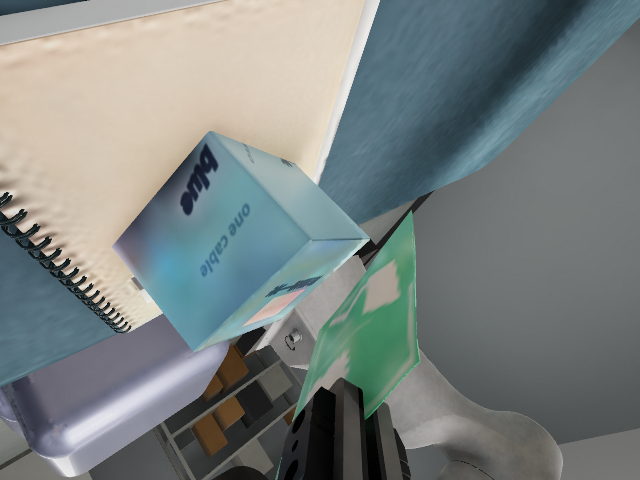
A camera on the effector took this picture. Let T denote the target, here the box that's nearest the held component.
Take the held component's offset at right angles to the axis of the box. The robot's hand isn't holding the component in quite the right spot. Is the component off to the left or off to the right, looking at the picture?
It's off to the right.

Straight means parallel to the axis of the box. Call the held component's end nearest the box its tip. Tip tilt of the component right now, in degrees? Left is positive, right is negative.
+23°

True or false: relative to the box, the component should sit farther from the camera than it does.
True

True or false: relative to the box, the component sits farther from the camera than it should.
False

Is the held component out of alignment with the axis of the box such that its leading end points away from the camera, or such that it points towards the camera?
Towards

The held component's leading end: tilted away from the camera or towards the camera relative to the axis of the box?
Towards

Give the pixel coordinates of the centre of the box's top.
(293, 289)

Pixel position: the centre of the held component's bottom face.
(336, 332)

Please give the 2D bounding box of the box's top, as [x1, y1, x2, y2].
[192, 237, 371, 354]

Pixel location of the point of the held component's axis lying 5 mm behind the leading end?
(346, 338)

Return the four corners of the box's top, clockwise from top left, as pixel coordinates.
(192, 354), (314, 237), (371, 239), (281, 320)

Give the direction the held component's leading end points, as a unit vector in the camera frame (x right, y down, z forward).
[-0.86, -0.50, -0.05]

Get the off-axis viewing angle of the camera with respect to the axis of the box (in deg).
78°

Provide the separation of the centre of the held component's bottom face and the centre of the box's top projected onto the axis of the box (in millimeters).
30 mm

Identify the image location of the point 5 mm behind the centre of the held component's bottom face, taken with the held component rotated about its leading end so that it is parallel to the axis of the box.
(343, 342)

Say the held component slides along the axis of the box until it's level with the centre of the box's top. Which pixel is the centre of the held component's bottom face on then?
(294, 276)
